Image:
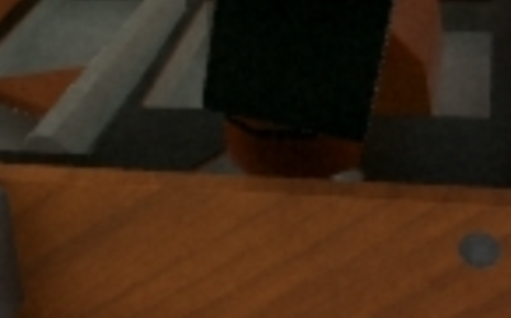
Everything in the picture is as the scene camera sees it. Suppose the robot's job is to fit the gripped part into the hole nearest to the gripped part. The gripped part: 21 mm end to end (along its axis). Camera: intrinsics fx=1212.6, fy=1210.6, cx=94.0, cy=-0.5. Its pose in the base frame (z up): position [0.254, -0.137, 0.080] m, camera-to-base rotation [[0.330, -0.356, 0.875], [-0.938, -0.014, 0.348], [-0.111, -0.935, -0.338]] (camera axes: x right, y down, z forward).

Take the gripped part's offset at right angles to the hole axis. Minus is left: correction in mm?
-2.3 mm
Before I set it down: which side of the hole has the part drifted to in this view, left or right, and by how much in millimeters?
Right, 2.3 millimeters
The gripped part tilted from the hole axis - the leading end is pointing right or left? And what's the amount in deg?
0°
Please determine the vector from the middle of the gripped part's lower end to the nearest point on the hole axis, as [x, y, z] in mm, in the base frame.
[-2.0, 1.9, 0.0]
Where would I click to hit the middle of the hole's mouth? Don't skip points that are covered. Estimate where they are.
(277, 171)
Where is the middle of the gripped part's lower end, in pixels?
(296, 156)
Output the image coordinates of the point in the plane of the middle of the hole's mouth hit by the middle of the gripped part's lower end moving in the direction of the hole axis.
(296, 164)
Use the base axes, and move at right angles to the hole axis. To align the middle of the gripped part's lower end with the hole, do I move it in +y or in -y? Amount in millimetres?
1.9 mm +y
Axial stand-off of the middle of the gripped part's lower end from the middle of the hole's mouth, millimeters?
1.0 mm
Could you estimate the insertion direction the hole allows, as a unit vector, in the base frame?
[0.00, 0.00, -1.00]
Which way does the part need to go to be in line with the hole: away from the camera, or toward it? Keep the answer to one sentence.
It needs to go toward the camera.
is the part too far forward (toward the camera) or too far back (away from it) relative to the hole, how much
too far back, 1.5 mm
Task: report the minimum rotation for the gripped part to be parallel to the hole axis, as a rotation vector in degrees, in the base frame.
[0, -1, 0]
